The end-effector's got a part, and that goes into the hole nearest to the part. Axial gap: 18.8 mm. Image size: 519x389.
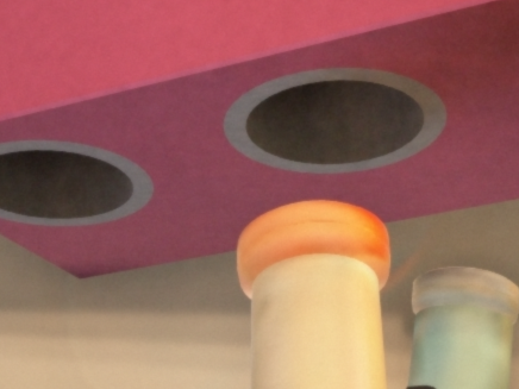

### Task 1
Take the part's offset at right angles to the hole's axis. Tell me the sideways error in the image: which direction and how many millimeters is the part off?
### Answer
Left, 3 mm
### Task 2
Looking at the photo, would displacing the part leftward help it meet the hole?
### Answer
No
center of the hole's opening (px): x=334, y=125
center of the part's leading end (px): x=312, y=238
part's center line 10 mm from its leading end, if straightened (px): x=315, y=319
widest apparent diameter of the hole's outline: 178 px
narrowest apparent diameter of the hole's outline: 83 px
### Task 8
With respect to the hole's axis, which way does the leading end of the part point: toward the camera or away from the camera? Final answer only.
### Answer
away
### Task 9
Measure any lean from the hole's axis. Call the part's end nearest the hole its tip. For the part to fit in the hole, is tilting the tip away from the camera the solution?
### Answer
No
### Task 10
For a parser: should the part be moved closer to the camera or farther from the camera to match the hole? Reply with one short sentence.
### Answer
It should be moved farther from the camera.
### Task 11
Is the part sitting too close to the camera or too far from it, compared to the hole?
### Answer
Too close
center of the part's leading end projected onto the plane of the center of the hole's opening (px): x=309, y=103
